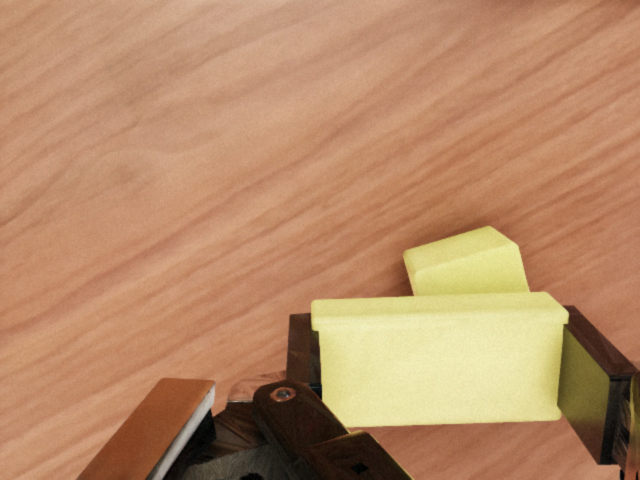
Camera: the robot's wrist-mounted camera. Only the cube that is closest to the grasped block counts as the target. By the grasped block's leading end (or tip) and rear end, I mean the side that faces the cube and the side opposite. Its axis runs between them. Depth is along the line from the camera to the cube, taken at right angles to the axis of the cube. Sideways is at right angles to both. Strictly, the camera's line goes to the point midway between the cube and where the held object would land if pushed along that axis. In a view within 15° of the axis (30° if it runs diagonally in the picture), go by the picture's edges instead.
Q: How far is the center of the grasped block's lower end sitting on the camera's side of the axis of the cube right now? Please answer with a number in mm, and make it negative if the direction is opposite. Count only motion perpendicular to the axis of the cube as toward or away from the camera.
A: -1.3
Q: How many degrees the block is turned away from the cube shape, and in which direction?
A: 16° clockwise
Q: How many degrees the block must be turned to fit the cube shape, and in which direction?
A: 16° counterclockwise
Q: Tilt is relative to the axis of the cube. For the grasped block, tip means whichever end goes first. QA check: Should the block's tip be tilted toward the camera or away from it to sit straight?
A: The tip should be tilted 5° away from the camera.
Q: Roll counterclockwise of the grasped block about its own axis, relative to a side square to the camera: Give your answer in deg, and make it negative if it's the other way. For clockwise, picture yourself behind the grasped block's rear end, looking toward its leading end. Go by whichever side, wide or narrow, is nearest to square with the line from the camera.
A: -22
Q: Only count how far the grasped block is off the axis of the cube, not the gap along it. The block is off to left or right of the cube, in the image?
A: Left
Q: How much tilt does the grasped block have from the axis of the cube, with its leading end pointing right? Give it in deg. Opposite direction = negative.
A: -1
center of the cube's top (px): [477, 308]
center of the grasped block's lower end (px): [428, 346]
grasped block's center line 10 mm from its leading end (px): [435, 363]
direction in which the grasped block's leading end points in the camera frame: [-0.02, -0.25, 0.97]
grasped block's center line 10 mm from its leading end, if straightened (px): [433, 360]
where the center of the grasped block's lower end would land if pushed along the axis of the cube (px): [425, 338]
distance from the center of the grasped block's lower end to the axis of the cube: 16.1 mm
